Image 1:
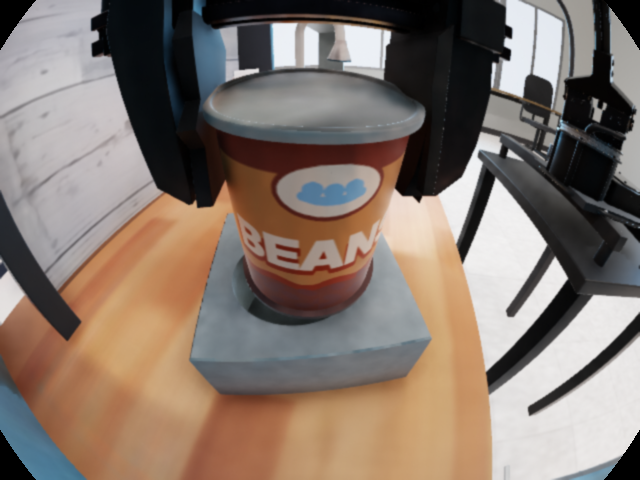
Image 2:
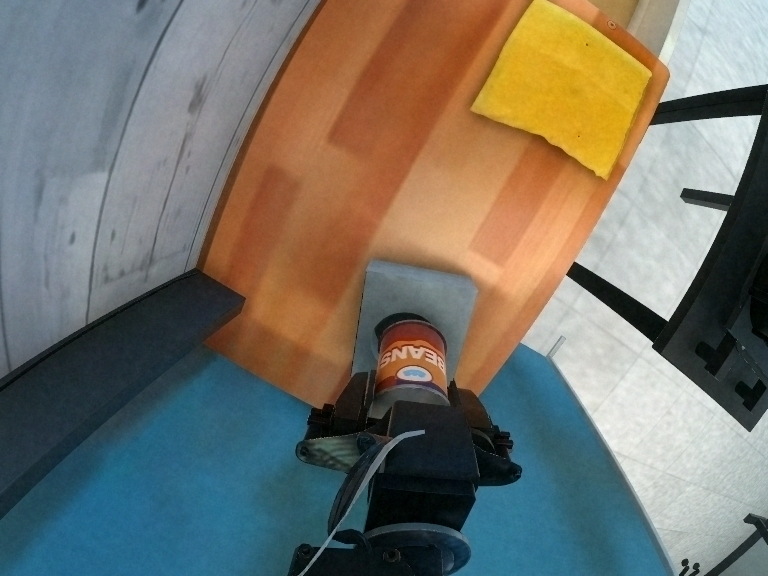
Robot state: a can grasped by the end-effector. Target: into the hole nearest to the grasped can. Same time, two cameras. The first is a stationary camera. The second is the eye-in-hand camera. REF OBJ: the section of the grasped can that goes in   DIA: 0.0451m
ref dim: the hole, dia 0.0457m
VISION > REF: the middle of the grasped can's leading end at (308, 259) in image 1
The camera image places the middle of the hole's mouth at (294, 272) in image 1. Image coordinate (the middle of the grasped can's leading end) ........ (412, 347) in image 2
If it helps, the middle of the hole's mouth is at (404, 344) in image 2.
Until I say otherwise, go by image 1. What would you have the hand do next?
Swing the can's rear end 12 deg to the far side, pivoting on its leading end. Shift the can 5 mm left and 1 mm to the near side. Then guide it straight in.
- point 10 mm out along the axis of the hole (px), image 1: (292, 250)
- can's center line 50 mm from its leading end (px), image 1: (312, 120)
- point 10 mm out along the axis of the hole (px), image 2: (404, 351)
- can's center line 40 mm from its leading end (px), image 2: (410, 392)
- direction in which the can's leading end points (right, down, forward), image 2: [0.09, -0.50, 0.86]
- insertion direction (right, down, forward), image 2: [0.08, -0.31, 0.95]
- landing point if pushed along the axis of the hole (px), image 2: (412, 344)
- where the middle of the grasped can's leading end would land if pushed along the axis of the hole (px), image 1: (308, 269)
